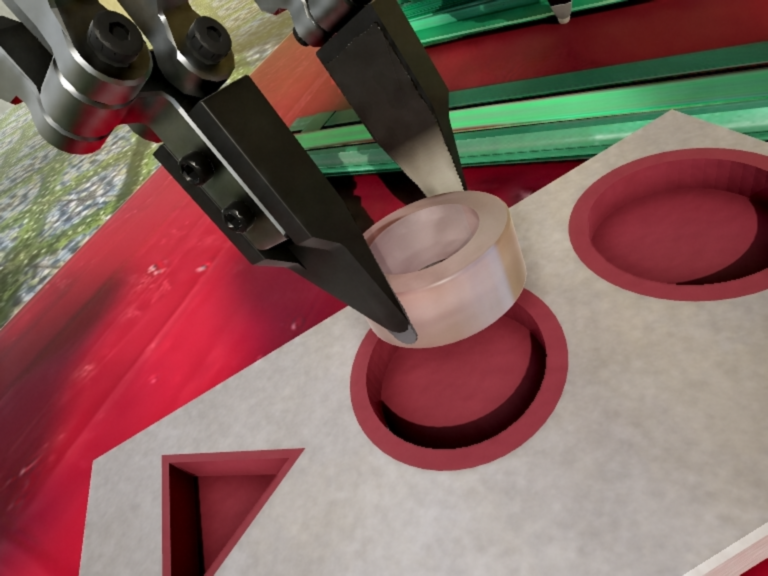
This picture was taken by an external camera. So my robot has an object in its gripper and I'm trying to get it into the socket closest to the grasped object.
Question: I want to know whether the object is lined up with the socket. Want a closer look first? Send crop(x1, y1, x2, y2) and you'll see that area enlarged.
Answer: crop(220, 140, 610, 530)
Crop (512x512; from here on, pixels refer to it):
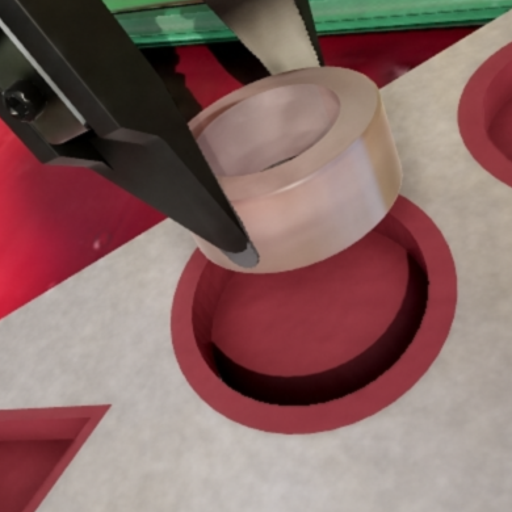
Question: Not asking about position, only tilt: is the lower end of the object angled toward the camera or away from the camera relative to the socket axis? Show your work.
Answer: If it were straight, the object would be seen about 44° from end-on
It's seen about 55° from end-on
Its top leans 55 - 44 = 11° away from the camera, so its lower end points toward the camera
So: Toward
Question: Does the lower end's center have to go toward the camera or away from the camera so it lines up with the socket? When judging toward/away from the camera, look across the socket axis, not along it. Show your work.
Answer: Lower end at (293, 196), socket at (302, 288)
Gap along the axis ≈ 4.7 mm
Pushed straight in, it lands at (300, 211)
Its miss has a component of 70.4 px away from the camera
Scale that way ≈ 4.08 px/mm
Offset = 70.4 / 4.08 = 17.3 mm
So: Toward
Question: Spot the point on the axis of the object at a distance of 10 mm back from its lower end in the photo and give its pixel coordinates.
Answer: (276, 156)
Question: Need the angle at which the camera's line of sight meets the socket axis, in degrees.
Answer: 36°
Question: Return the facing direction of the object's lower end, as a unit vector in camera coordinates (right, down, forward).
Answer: [0.39, 0.76, 0.52]
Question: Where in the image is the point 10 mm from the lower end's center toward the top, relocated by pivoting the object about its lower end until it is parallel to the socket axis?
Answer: (277, 162)
